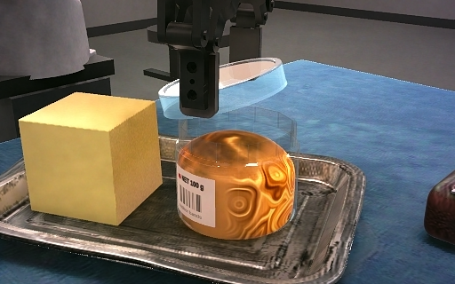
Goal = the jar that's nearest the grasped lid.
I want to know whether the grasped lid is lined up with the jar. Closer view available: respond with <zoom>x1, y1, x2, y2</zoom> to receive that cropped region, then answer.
<zoom>150, 10, 370, 230</zoom>
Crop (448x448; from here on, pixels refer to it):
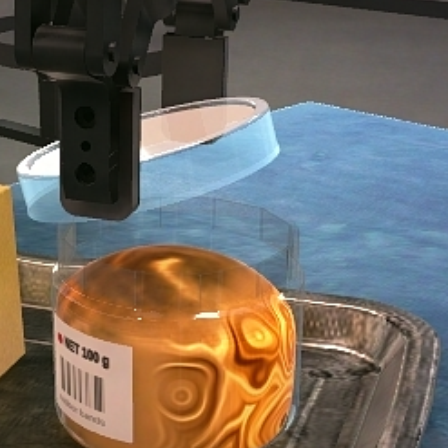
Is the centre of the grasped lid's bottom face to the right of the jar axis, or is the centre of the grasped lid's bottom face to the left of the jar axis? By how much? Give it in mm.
8 mm left
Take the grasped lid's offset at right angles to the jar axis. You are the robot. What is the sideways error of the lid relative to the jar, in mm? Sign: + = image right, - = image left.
-8 mm
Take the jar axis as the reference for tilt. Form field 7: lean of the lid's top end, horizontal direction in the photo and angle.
Left, 14.4°
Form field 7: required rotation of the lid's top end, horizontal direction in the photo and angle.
Right, 14.4°
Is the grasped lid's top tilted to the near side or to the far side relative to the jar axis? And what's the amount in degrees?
4.4° to the far side
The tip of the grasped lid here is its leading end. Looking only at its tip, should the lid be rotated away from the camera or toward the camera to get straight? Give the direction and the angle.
Away from the camera, 4.4°
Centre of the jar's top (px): [178, 231]
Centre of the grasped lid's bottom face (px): [152, 178]
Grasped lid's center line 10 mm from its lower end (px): [144, 148]
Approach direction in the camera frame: [0.00, 0.93, 0.37]
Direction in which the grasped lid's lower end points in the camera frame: [0.25, 0.93, 0.28]
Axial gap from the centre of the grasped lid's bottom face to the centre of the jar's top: 17 mm
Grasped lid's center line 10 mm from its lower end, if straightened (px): [152, 148]
